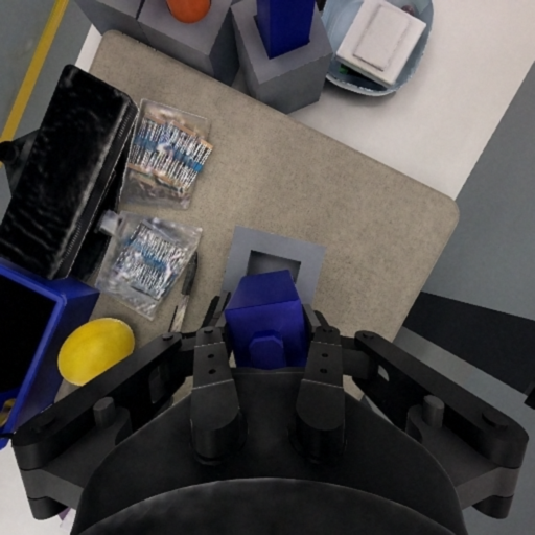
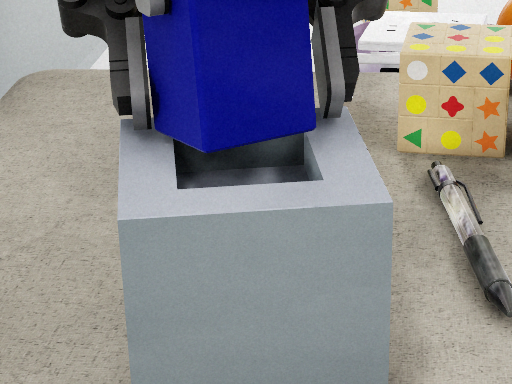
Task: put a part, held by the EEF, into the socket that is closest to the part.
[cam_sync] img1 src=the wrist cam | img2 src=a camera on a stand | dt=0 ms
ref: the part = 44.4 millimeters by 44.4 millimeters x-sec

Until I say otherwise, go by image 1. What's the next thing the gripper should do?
Tilt the part's back end 8 deg toward the top of the picture, pivoting on its leading end. Twist it 23 deg clockwise, as seen from its back end. Move the part 13 mm toward the top of the picture. Then slide it straight in.
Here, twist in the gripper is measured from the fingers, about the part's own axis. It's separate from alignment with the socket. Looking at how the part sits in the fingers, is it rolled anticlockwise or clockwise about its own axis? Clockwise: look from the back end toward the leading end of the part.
Anticlockwise
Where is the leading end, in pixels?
(269, 295)
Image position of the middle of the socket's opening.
(270, 280)
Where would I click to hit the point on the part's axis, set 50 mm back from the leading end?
(268, 319)
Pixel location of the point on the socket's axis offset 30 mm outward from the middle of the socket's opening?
(269, 285)
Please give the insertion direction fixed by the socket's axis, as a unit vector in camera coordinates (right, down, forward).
[0.02, -0.07, 1.00]
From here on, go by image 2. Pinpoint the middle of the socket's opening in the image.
(244, 156)
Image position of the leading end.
(234, 130)
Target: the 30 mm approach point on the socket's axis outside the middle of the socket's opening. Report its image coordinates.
(241, 76)
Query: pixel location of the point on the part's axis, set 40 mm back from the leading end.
(224, 20)
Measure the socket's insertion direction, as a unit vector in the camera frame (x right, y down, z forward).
[0.03, 0.91, 0.42]
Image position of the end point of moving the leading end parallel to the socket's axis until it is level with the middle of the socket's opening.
(234, 143)
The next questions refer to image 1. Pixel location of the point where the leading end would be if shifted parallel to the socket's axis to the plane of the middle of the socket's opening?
(269, 294)
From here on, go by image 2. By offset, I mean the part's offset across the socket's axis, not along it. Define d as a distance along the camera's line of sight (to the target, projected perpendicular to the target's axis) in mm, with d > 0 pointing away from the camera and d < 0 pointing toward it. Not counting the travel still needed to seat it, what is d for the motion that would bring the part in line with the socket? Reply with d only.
-13
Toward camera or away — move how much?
13 mm toward the camera.
